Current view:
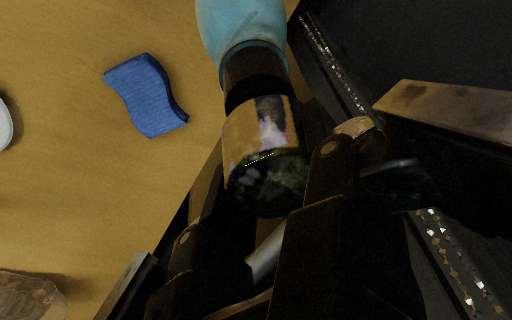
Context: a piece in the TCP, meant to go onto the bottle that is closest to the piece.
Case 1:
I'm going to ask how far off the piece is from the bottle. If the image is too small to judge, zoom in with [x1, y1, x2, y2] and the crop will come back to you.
[170, 50, 370, 250]
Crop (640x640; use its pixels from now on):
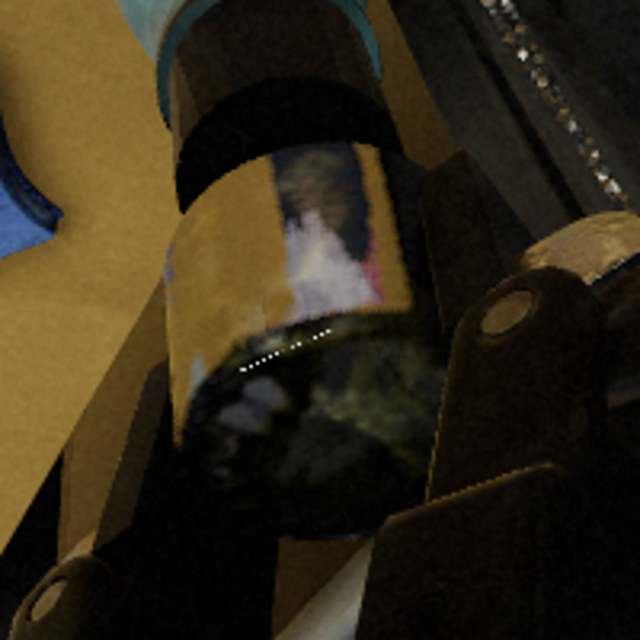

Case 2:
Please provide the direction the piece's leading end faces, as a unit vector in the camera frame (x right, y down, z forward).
[-0.12, -0.73, 0.67]

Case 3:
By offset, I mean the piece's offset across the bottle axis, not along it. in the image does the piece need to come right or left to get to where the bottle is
left

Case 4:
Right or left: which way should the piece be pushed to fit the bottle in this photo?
It should be pushed to the left.

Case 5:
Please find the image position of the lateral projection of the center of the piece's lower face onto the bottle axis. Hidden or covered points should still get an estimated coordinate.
(311, 272)

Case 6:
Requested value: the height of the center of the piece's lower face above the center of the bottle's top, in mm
21

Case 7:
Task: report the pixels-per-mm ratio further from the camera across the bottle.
5.8

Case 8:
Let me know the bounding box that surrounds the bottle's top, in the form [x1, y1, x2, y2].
[173, 75, 406, 273]

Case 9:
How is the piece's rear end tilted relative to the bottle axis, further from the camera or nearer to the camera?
further

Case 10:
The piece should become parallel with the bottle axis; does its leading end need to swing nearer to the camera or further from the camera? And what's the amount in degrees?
3 degrees further

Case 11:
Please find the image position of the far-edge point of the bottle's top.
(311, 269)

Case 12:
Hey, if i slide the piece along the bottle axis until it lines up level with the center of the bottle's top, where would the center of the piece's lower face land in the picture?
(295, 176)
